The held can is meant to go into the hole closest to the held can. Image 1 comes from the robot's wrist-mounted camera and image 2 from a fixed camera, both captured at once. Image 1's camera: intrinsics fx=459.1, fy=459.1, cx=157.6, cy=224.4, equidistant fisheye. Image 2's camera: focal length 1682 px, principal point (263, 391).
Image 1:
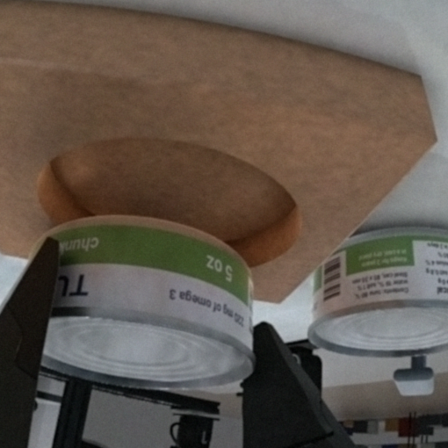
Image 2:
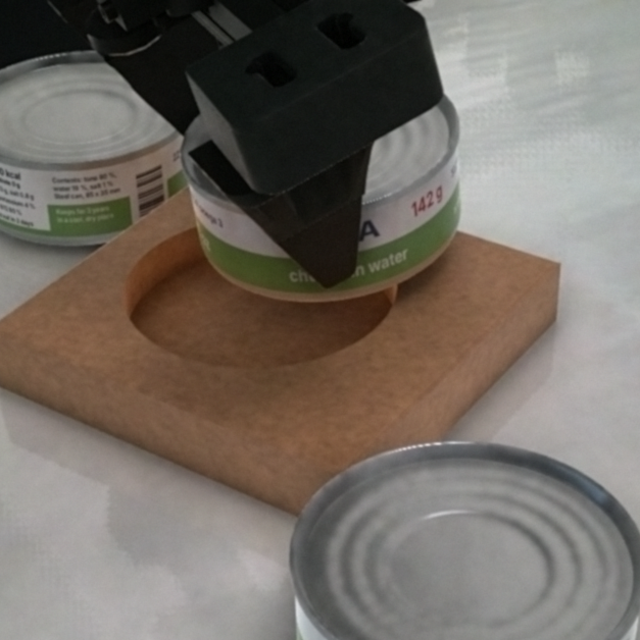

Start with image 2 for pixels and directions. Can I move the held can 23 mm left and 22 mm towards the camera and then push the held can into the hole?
Not yet. Tilt the held can's rear end 5 degrees right and 3 degrees away from the camera, pivoting on its leading end. Then make that move, and guide it straight in.
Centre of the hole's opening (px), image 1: (166, 221)
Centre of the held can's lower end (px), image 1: (141, 272)
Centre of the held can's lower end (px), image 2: (331, 228)
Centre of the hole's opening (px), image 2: (259, 286)
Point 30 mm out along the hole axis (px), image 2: (255, 203)
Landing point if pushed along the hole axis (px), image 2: (331, 246)
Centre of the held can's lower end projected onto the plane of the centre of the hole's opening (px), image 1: (144, 255)
